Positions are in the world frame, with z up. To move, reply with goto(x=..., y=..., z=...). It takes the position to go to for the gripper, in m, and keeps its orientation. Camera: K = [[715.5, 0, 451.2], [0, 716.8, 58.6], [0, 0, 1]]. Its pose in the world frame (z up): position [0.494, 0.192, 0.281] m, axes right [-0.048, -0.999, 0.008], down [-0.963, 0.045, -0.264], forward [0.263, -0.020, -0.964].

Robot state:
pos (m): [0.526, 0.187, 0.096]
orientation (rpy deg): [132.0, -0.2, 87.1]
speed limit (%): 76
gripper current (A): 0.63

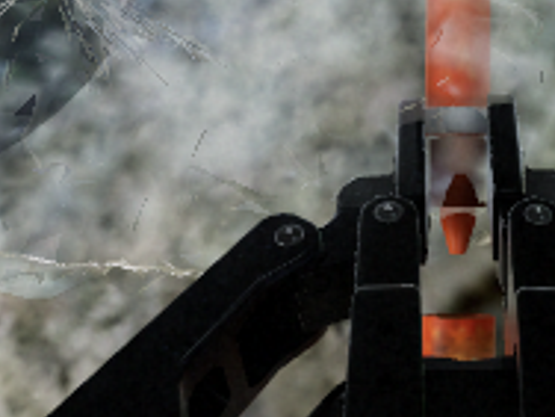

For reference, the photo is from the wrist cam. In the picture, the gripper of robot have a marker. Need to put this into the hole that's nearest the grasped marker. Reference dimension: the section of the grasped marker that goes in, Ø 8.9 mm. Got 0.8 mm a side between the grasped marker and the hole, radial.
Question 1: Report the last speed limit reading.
76%

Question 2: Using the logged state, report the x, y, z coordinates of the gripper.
[0.526, 0.187, 0.096]
